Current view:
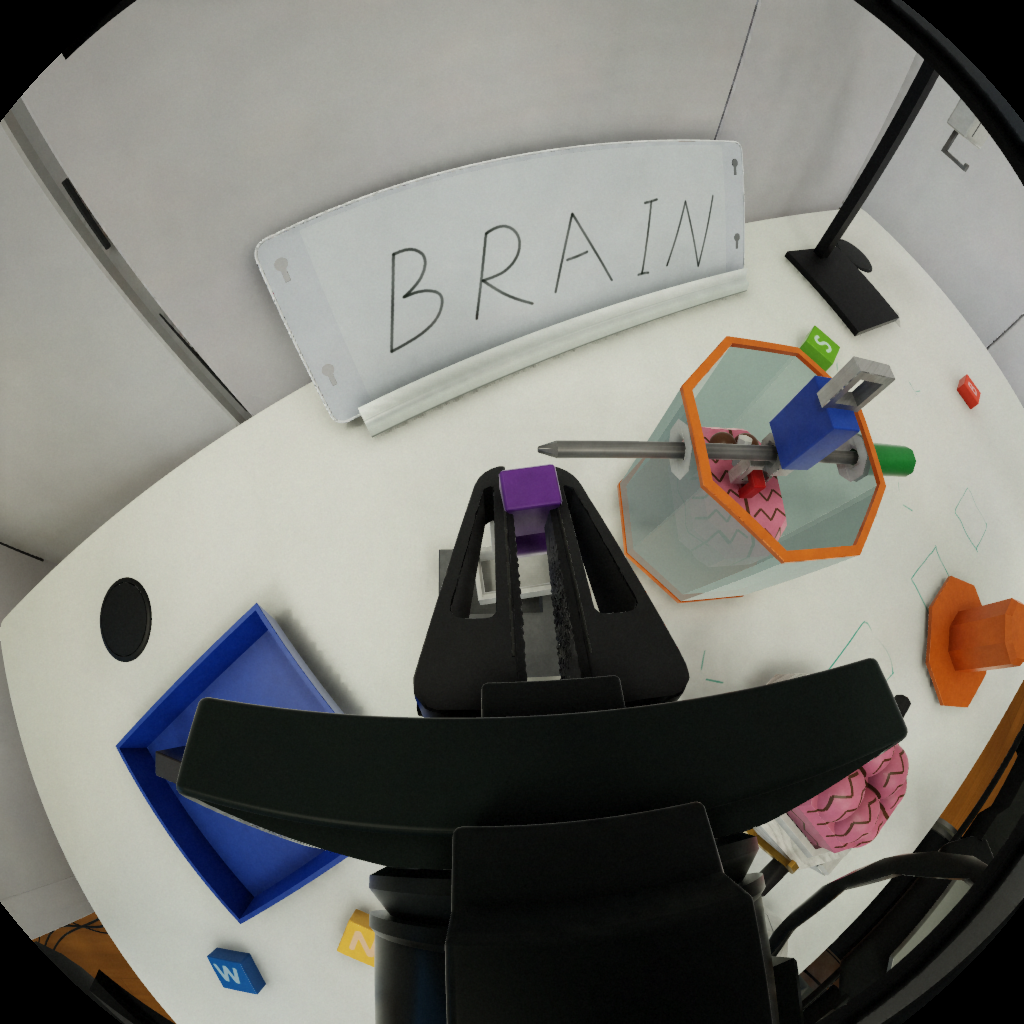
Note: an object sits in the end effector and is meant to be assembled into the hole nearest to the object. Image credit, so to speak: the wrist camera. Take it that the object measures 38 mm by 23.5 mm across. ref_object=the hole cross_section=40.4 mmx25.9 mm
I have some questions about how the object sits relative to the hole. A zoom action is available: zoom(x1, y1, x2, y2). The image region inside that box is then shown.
zoom(430, 450, 610, 630)
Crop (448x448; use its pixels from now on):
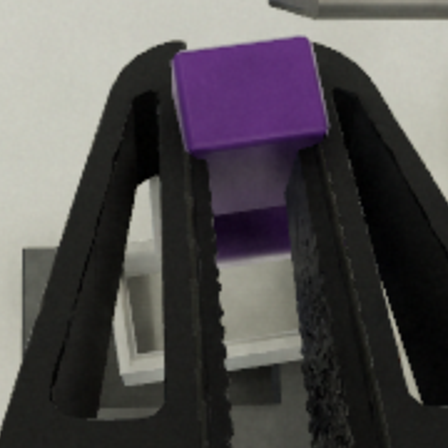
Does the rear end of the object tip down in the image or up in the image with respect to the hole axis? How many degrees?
Up, 1°
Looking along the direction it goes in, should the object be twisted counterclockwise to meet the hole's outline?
No.
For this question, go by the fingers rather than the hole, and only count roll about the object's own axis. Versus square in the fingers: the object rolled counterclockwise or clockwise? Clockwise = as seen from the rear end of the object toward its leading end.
Counterclockwise
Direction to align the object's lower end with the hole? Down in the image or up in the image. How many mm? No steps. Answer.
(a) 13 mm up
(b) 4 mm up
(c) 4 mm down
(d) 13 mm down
c
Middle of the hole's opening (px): [173, 340]
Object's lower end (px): [216, 311]
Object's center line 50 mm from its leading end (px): [227, 242]
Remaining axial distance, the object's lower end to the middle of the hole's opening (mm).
Hard to tell from nearly end-on: roughly 0 to 15 mm. A look from the side would help.
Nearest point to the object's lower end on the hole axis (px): [173, 334]
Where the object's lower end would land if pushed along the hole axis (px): [215, 318]
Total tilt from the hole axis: 1°
